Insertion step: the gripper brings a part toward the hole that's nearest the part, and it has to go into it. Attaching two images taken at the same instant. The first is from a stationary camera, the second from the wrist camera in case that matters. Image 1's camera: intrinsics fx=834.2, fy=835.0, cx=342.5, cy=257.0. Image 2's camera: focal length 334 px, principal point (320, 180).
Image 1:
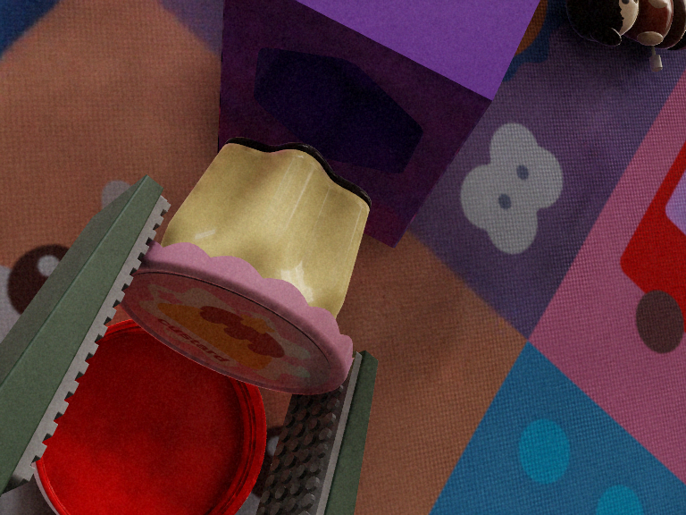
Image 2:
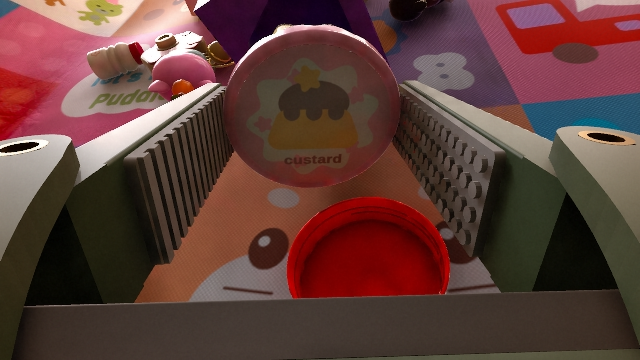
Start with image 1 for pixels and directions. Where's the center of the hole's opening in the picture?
(334, 114)

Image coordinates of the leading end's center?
(295, 186)

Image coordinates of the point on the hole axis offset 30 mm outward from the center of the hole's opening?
(281, 209)

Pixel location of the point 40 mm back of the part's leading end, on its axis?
(230, 325)

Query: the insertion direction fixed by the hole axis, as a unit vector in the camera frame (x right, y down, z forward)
[0.43, -0.83, 0.35]

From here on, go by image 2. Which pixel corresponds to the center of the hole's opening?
(303, 45)

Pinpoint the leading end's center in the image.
(306, 70)

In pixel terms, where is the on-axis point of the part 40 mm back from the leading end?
(313, 119)

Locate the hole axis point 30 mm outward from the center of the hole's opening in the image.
(307, 80)

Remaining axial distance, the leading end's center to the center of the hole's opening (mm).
23.3 mm

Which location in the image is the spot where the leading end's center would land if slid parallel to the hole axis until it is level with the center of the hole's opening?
(303, 44)

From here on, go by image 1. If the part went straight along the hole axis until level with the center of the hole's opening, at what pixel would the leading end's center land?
(336, 113)

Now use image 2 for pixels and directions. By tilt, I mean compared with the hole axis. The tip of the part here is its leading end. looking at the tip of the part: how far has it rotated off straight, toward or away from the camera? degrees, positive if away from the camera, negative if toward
+8°

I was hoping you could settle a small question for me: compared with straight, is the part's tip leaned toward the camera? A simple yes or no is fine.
No

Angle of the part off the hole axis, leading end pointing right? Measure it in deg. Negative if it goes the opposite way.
-1

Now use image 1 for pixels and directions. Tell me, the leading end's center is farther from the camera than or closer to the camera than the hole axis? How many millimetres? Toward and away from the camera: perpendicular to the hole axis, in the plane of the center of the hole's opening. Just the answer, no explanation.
closer, 0.7 mm

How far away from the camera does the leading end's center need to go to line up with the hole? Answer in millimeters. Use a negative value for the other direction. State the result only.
+0.7
